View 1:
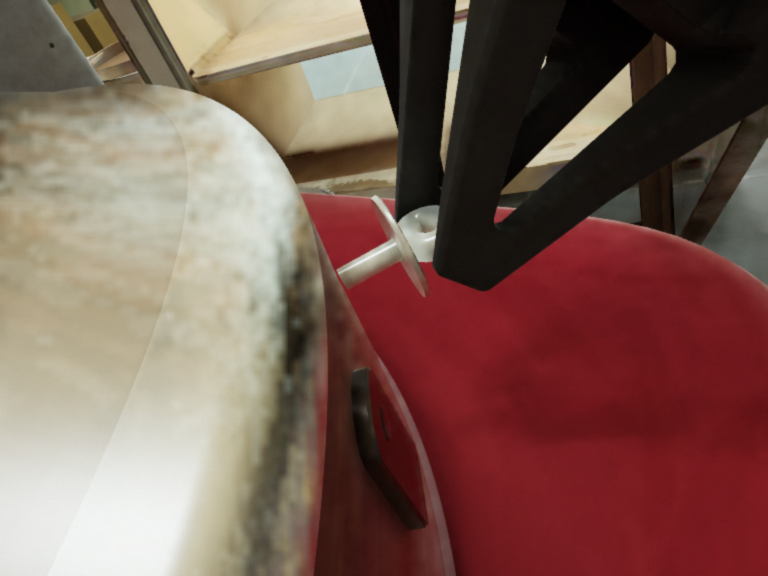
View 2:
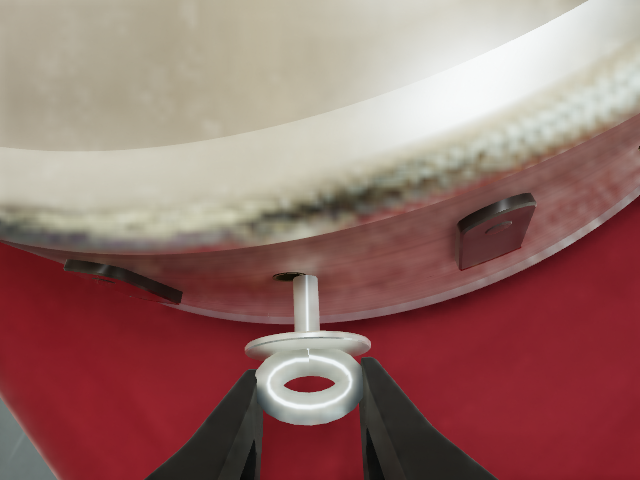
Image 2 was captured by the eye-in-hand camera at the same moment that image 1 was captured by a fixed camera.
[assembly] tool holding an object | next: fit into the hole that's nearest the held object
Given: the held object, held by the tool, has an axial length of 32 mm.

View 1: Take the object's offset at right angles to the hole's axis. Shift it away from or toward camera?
Toward

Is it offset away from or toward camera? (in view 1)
Away

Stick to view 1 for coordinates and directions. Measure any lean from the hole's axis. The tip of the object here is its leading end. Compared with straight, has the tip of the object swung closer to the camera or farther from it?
farther

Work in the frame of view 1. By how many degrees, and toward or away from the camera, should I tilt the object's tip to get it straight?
3 degrees, toward the camera.

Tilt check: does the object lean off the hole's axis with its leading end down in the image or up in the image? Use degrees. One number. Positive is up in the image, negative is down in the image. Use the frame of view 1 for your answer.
-5

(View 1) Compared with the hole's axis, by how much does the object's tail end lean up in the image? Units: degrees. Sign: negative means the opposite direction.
5
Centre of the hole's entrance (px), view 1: (344, 294)
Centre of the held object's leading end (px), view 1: (342, 279)
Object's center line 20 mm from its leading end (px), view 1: (415, 239)
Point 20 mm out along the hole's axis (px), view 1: (421, 259)
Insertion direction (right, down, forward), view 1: [-0.91, 0.42, -0.07]
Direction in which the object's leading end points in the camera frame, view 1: [-0.87, 0.48, -0.02]
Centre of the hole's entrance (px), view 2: (289, 277)
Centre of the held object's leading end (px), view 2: (305, 279)
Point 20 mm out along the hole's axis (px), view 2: (293, 365)
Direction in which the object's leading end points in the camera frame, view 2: [-0.05, -0.92, 0.40]
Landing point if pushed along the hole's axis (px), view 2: (305, 274)
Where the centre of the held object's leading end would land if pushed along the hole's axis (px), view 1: (338, 281)

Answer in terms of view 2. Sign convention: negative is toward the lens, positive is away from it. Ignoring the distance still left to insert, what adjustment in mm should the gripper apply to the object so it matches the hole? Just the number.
2.1

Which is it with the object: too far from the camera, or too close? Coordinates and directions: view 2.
Too close to the camera, 2.1 mm.
